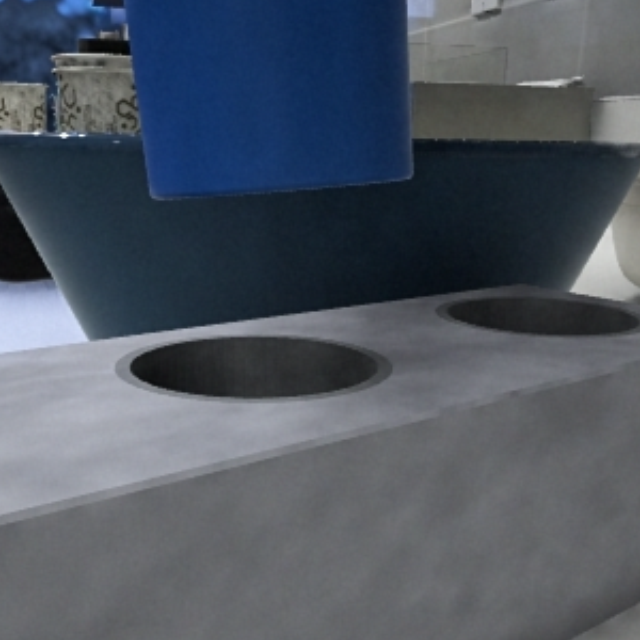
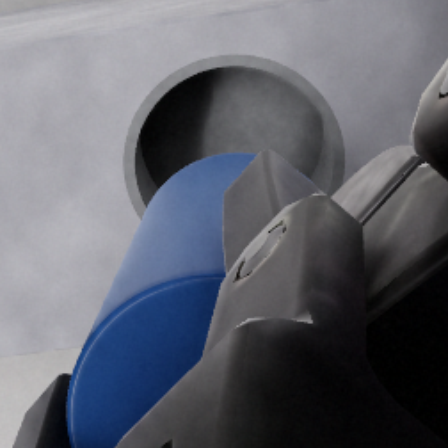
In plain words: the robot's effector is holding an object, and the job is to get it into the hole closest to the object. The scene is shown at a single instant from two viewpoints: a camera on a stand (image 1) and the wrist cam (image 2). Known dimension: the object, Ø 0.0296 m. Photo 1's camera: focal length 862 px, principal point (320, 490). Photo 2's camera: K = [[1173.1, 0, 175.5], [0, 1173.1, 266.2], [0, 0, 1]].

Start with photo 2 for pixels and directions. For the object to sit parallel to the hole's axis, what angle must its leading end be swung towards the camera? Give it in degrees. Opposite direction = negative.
+5
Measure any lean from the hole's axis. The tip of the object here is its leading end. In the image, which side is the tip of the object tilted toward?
Right
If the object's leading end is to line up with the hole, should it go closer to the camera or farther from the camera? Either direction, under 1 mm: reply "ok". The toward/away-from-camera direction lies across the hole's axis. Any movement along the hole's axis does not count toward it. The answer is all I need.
Closer
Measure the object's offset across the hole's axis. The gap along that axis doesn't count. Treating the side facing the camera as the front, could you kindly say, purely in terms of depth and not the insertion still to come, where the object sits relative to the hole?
Behind it
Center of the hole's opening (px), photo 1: (255, 363)
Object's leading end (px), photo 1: (282, 188)
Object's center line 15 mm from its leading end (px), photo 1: (269, 41)
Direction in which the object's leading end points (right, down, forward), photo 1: [0.08, 0.93, 0.35]
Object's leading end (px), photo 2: (238, 252)
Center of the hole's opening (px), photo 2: (233, 164)
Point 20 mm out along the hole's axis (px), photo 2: (237, 203)
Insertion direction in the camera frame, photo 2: [0.02, -0.36, 0.93]
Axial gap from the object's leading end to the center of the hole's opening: 21.7 mm
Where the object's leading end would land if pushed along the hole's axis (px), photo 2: (235, 205)
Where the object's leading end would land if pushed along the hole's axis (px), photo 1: (282, 375)
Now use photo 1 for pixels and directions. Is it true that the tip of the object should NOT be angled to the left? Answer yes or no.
no
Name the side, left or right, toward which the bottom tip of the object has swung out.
right
